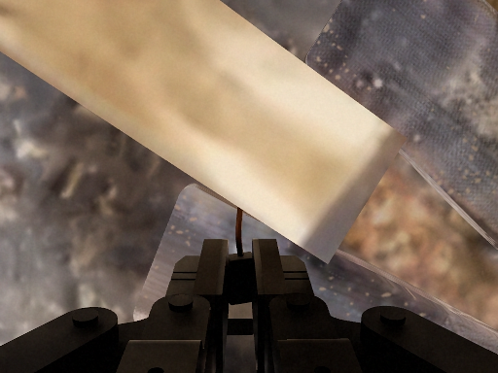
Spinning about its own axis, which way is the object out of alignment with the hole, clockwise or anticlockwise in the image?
It's out anticlockwise.
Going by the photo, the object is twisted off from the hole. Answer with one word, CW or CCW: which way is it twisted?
CCW
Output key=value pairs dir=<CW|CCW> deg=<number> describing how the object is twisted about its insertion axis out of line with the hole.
dir=CCW deg=19
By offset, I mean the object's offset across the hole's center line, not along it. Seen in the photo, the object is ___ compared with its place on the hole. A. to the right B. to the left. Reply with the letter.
A
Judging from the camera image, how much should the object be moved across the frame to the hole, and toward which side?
2.1 mm toward the left
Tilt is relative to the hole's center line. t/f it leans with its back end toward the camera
false
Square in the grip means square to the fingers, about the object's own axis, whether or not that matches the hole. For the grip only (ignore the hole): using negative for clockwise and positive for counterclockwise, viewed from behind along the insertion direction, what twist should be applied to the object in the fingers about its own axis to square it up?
-18°
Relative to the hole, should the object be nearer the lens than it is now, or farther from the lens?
Nearer
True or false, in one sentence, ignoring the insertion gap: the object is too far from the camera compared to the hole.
True, it is too far from the camera.
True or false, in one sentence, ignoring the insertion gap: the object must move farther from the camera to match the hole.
False, it must not move farther from the camera.
